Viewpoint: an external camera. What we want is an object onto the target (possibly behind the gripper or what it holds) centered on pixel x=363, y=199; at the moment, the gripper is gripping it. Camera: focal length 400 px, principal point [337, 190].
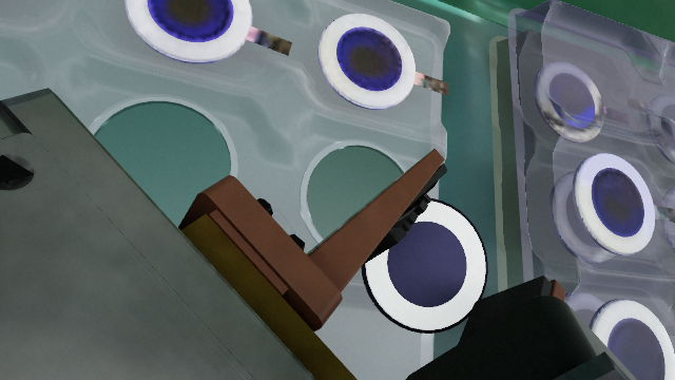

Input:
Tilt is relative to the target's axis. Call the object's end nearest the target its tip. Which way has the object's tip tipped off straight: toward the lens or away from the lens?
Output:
Away from the lens, by 9°.
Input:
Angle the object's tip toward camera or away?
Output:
toward
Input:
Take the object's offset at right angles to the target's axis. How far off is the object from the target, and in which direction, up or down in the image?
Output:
27.3 mm down
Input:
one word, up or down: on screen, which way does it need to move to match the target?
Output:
up
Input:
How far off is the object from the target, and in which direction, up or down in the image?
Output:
27.3 mm down
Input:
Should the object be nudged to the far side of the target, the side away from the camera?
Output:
No
